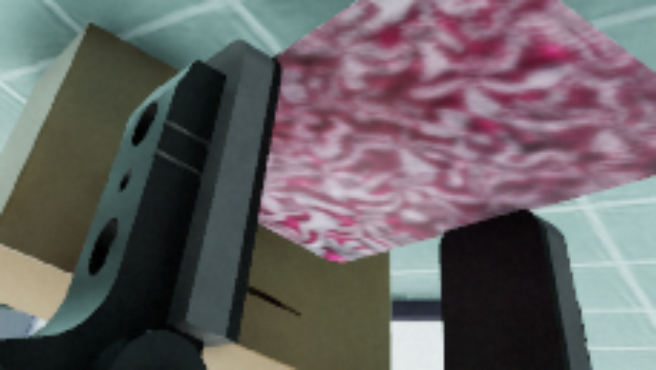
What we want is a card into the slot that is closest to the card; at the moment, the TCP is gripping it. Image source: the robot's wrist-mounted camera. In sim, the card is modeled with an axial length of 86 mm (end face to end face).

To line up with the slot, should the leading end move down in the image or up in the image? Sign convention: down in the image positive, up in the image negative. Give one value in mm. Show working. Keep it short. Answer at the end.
Leading end at x=235, y=212, slot at x=205, y=268
Gap along the axis ≈ 21.6 mm
Pushed straight in, it lands at x=185, y=234
Its miss has a component of 39.2 px up in the image
Scale that way ≈ 4.68 px/mm
Offset = 39.2 / 4.68 = 8.4 mm
=> 8.4
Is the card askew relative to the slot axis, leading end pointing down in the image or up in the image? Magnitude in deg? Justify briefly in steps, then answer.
Leading end at x=235, y=212
50 mm back along its center line: x=406, y=139
If it were straight, that would be at x=404, y=137
The difference has a component of 3.1 px down in the image
At about 6.64 px/mm, that's 3.1 / 6.64 = 0.5 mm
Its rear end leans asin(0.5 / 50) = 1° that way, so its leading end points up in the image
=> up, 1°
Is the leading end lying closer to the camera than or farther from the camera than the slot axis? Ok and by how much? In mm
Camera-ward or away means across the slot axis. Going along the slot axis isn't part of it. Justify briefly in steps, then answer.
Leading end at x=235, y=212, slot at x=205, y=268
Gap along the axis ≈ 21.6 mm
Pushed straight in, it lands at x=185, y=234
Its miss has a component of 10.0 px closer to the camera
Scale that way ≈ 3.61 px/mm
Offset = 10.0 / 3.61 = 2.8 mm
=> closer, 2.8 mm
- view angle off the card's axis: 37°
